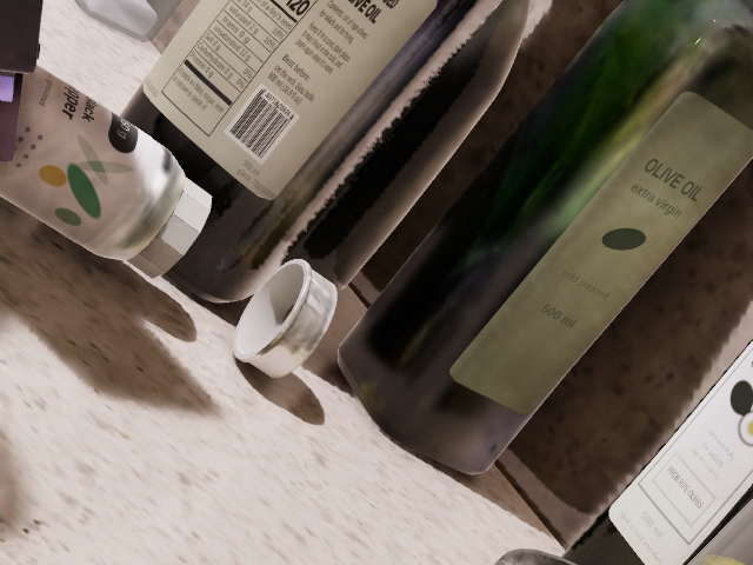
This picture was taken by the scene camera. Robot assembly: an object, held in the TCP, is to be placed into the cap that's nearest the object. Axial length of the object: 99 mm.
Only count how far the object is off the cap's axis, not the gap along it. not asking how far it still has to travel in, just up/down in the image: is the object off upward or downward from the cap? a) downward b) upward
b
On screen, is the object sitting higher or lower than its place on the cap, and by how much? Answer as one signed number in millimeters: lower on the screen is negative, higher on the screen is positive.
+3 mm
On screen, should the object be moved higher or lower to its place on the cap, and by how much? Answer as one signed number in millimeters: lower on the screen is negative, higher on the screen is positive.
-3 mm
